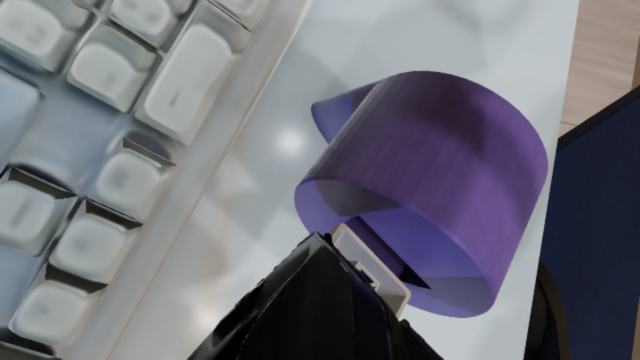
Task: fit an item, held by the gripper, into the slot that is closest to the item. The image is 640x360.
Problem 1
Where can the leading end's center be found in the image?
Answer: (366, 258)
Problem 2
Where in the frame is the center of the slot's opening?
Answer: (382, 253)
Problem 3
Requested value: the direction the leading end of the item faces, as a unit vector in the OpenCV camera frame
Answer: [0.53, -0.70, 0.48]
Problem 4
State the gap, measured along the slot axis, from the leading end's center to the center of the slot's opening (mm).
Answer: 2
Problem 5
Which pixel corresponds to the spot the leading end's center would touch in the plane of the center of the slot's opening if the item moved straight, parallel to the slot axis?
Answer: (371, 250)
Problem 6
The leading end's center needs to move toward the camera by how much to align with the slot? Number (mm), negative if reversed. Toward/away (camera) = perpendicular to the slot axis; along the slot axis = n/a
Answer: 2
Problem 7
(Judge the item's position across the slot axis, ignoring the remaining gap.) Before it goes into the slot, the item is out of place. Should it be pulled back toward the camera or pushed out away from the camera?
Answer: Pulled back
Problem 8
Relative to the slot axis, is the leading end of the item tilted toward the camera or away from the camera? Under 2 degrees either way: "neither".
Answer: away
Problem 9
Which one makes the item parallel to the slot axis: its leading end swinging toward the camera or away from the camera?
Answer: toward
